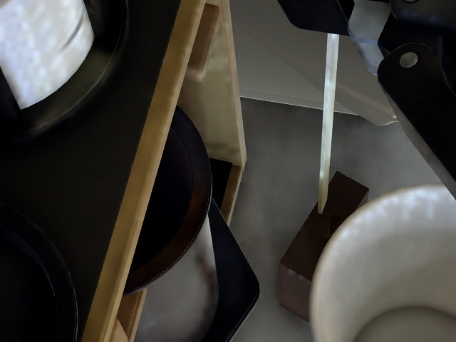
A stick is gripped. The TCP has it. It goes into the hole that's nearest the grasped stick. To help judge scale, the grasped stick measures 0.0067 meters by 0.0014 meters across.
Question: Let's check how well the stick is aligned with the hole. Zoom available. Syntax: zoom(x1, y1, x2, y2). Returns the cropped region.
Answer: zoom(280, 170, 380, 270)
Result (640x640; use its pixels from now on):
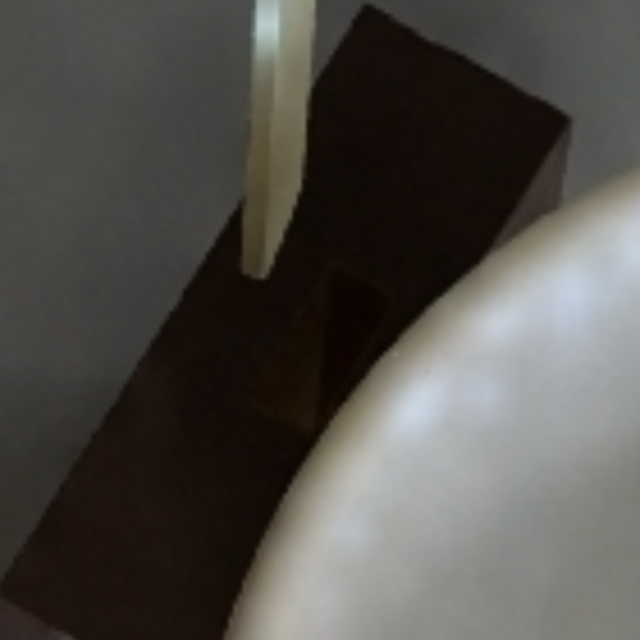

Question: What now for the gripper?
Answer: Twist the stick 10 degrees clockwise, as seen from its top. Shift the stick 3.5 mm right and 3.7 mm closer to the camera. Then guide it straight in.

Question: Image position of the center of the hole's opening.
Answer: [322, 348]

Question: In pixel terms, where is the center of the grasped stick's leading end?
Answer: [271, 234]

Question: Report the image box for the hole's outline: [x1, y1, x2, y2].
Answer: [249, 264, 394, 433]

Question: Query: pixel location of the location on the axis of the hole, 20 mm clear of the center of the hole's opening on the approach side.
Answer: [332, 236]

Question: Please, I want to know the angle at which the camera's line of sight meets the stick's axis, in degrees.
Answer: 19 degrees

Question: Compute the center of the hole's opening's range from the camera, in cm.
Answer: 51.1 cm

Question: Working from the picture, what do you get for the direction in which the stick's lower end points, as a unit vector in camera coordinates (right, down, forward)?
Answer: [0.04, 0.35, 0.93]

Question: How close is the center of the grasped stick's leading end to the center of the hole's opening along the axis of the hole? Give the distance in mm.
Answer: 8.6 mm

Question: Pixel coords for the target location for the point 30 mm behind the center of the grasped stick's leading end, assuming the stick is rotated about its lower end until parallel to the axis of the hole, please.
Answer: [284, 53]

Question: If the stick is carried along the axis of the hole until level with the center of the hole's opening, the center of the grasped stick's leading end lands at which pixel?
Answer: [267, 283]
